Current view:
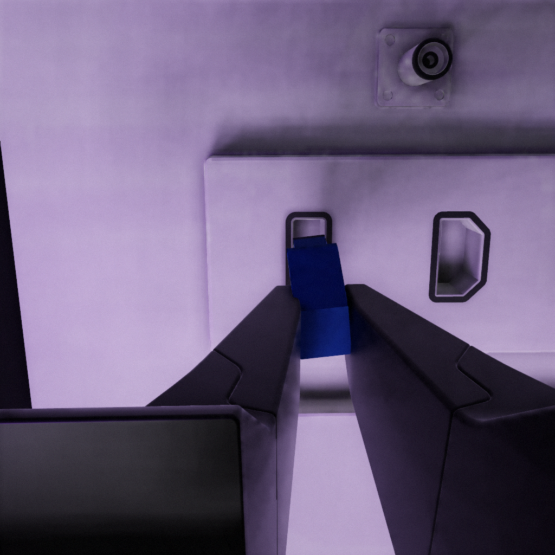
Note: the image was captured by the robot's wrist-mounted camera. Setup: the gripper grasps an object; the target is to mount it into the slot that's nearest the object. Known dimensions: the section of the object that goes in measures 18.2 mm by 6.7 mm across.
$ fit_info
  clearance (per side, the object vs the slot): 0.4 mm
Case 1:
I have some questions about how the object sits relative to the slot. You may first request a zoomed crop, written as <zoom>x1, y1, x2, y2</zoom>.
<zoom>190, 190, 400, 400</zoom>
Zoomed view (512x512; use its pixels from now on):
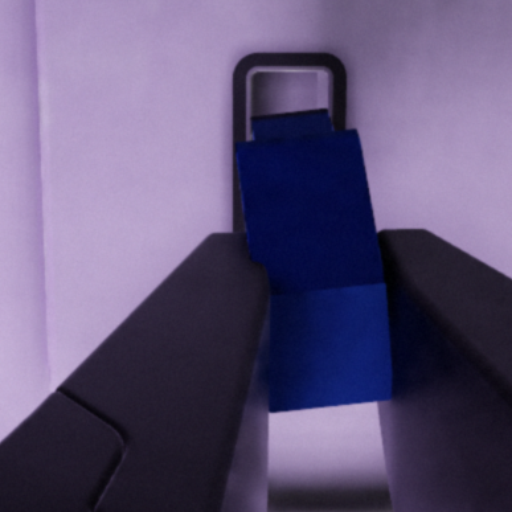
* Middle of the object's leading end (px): [298, 208]
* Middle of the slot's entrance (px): [288, 168]
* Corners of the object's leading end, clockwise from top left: [250, 116], [327, 107], [343, 295], [270, 303]
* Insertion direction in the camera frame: [-0.02, -0.24, 0.97]
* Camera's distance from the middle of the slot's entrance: 13.7 cm
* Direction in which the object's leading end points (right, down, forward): [-0.02, -0.40, 0.92]

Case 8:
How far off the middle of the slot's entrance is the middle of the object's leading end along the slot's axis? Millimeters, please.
Unclear from nearly end-on: probably 11 to 26 mm. A look from the side would settle it.
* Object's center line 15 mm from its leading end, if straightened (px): [313, 253]
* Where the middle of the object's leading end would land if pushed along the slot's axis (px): [286, 172]

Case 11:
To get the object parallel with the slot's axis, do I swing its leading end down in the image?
Yes

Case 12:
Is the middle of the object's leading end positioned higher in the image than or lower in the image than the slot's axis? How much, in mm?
0 mm

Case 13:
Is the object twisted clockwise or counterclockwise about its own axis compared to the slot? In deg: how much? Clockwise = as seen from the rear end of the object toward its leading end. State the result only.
6.6° counterclockwise

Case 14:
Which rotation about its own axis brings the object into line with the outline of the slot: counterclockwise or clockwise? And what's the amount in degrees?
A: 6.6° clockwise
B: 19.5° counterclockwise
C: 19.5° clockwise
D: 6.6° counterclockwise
A

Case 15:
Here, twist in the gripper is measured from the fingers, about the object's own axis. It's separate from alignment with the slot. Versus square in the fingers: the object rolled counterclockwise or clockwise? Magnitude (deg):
6.2° counterclockwise
